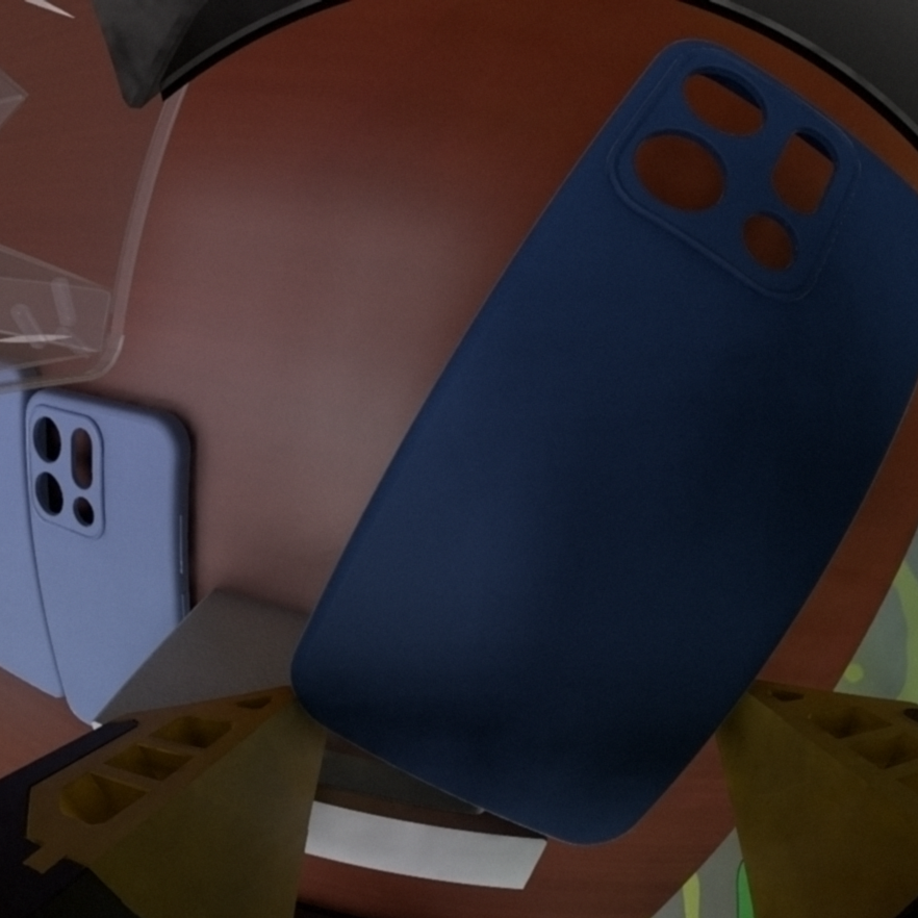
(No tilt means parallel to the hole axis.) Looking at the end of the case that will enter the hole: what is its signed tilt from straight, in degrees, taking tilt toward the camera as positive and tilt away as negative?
7°

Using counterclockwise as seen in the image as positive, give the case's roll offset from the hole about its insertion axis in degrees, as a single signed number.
-6

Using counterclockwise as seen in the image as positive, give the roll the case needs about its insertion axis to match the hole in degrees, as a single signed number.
6

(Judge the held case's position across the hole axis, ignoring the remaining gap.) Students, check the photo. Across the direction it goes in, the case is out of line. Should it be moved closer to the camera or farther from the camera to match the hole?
Farther

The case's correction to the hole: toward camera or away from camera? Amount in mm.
Away from camera, 12.6 mm.

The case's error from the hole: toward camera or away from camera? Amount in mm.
Toward camera, 12.6 mm.

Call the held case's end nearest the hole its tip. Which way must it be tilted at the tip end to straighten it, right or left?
right

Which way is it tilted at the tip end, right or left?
left

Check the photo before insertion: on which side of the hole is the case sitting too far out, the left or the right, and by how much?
The right, 25.4 mm

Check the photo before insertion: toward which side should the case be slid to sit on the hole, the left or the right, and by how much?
The left, 25.4 mm

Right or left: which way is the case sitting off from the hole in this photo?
right
